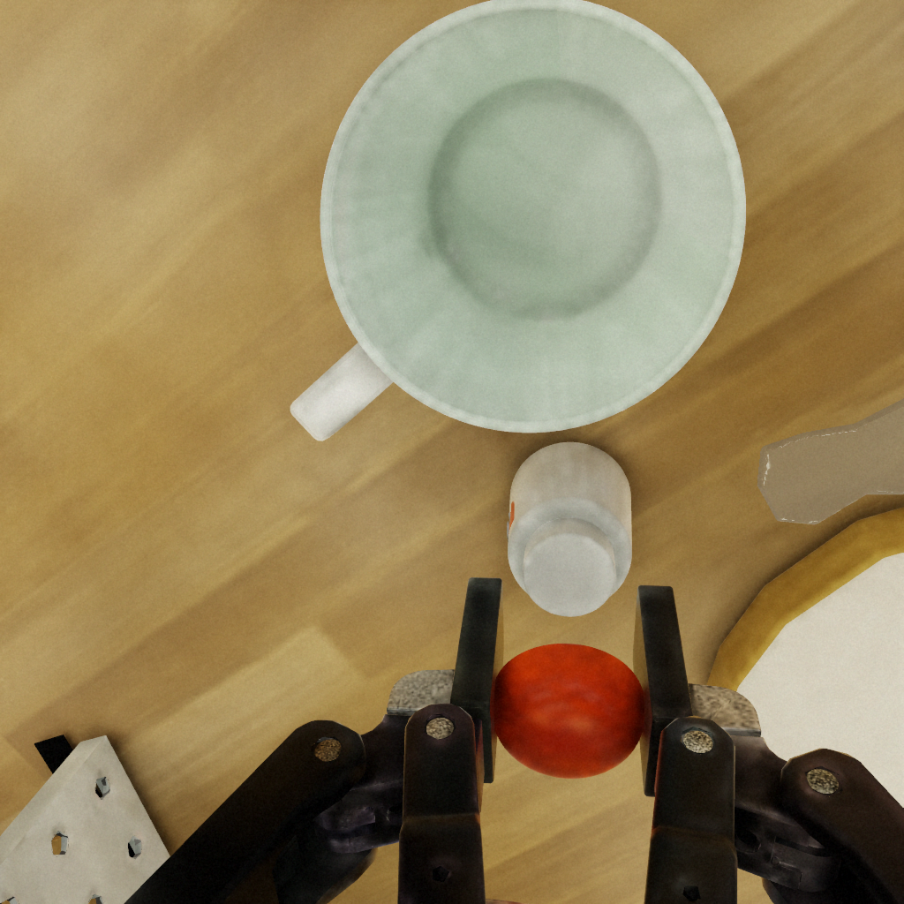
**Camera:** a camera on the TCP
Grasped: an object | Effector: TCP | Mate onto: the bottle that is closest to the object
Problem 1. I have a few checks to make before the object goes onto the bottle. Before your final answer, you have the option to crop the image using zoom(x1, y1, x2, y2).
zoom(360, 440, 740, 820)
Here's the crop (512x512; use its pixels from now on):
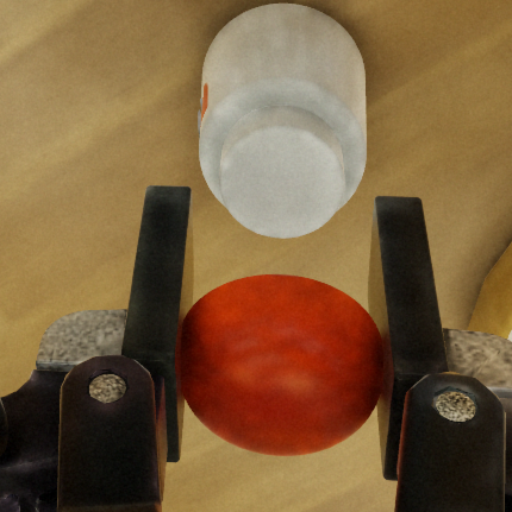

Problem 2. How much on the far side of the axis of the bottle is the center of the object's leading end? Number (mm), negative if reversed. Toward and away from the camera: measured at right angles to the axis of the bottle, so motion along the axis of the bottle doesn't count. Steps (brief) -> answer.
Leading end at (279, 347), bottle at (281, 184)
Gap along the axis ≈ 39.5 mm
Pushed straight on, it lands at (281, 217)
Its miss has a component of 32.5 px farther from the camera
Scale that way ≈ 5.08 px/mm
Offset = 32.5 / 5.08 = 6.4 mm
Final answer: 6.4

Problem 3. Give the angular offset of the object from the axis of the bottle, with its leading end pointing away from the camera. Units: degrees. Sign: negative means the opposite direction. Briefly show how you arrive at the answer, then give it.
Leading end at (279, 347)
10 mm back along its center line: (278, 401)
If it were straight, that would be at (278, 389)
The difference has a component of 13.2 px farther from the camera
At about 6.08 px/mm, that's 13.2 / 6.08 = 2.2 mm
Its rear end leans asin(2.2 / 10) = 13° that way, so its leading end points closer to the camera
Final answer: -13
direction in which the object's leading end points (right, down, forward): [0.11, -0.52, 0.85]
